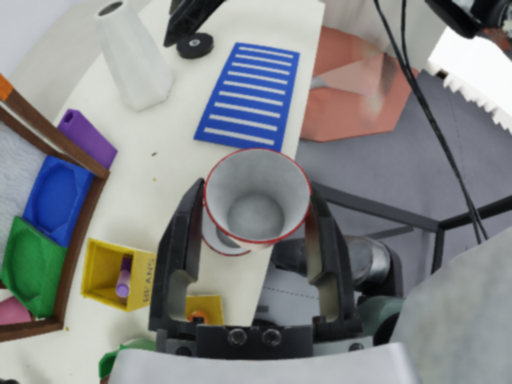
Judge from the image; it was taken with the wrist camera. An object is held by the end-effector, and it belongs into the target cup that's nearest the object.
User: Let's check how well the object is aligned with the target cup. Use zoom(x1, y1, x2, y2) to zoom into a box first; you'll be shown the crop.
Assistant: zoom(160, 150, 340, 330)
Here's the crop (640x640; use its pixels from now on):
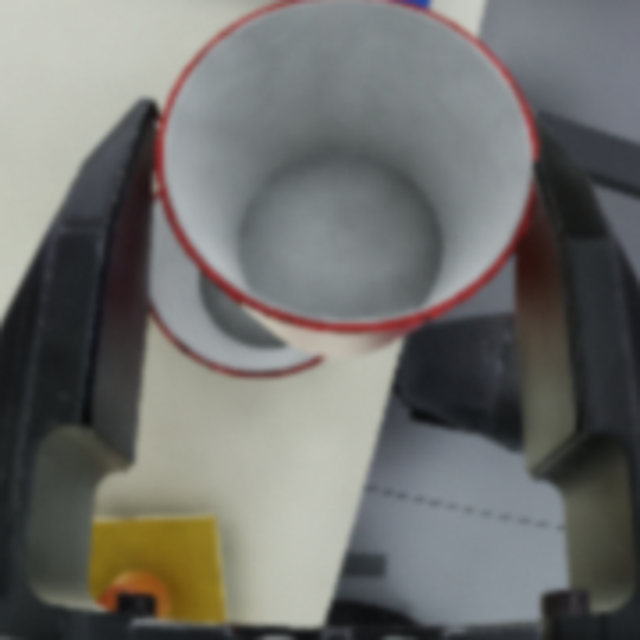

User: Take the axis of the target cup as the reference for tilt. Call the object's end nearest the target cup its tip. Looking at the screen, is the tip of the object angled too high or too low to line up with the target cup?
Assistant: Too low

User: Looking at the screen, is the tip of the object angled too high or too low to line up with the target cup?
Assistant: Too low

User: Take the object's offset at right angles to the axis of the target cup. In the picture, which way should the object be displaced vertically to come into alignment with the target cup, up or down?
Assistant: Up

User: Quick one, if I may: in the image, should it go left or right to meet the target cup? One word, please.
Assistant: left

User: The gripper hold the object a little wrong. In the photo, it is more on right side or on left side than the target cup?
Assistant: Right side

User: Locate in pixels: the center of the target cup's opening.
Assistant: (259, 252)

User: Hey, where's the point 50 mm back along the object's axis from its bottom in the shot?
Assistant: (349, 143)

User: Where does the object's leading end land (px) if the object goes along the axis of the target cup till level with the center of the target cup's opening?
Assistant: (336, 284)

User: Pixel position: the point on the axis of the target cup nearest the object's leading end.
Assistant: (252, 235)
